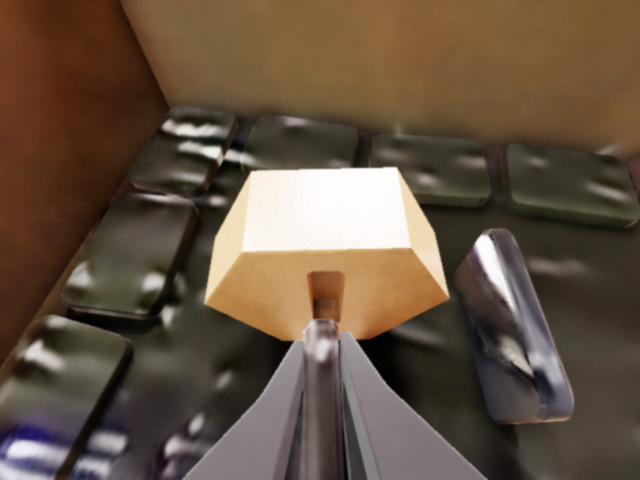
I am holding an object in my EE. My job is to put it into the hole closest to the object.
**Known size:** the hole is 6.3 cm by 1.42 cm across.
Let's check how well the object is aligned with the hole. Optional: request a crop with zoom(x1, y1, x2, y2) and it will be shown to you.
zoom(130, 130, 480, 480)
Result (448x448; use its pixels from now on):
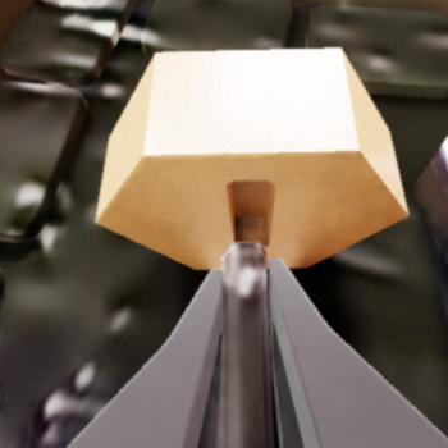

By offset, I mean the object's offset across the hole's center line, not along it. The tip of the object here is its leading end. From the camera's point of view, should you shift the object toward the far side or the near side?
The far side

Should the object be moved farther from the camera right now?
Yes

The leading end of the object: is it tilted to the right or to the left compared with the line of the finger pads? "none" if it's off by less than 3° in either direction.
none

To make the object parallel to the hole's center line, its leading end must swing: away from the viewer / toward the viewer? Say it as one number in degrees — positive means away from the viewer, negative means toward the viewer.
7

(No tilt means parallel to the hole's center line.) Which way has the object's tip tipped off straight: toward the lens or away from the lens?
Toward the lens, by 7°.

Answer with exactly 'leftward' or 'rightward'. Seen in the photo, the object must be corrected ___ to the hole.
rightward

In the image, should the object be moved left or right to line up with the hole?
Right
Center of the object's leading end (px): (245, 254)
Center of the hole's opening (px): (251, 220)
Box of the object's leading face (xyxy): [225, 238, 263, 266]
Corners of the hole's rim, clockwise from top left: (225, 181), (277, 180), (269, 247), (233, 248)
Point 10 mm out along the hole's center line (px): (252, 250)
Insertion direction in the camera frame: [-0.02, -0.86, 0.51]
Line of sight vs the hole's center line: 70°
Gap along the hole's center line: 1.24 cm
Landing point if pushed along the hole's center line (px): (245, 217)
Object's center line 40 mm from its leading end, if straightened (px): (248, 402)
